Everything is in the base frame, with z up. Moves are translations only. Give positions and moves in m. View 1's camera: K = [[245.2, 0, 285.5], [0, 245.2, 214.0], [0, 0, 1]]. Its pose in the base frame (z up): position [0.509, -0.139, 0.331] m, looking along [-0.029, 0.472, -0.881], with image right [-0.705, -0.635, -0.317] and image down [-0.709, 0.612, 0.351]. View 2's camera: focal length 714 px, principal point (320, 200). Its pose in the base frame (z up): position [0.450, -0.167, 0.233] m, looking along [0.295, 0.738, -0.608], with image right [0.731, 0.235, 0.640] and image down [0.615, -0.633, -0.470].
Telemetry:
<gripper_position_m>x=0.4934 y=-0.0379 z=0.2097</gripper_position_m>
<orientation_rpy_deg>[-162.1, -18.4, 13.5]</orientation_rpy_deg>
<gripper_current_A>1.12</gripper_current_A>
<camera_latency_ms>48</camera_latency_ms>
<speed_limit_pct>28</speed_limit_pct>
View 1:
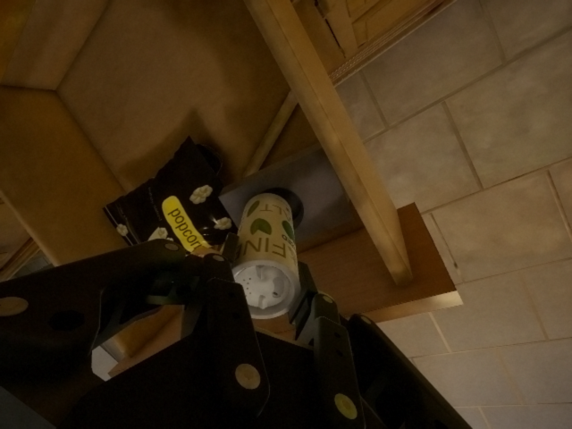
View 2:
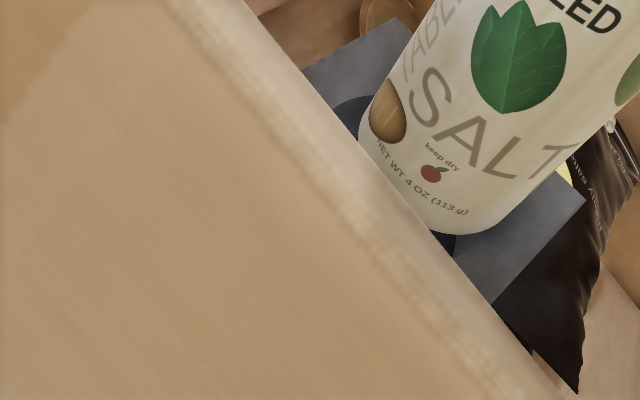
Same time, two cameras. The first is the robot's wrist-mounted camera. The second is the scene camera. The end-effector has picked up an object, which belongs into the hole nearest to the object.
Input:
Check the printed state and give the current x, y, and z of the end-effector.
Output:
x=0.4934 y=-0.0379 z=0.2097
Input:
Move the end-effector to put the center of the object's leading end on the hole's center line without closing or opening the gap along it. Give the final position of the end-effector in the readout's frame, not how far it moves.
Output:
x=0.4884 y=-0.0438 z=0.2068
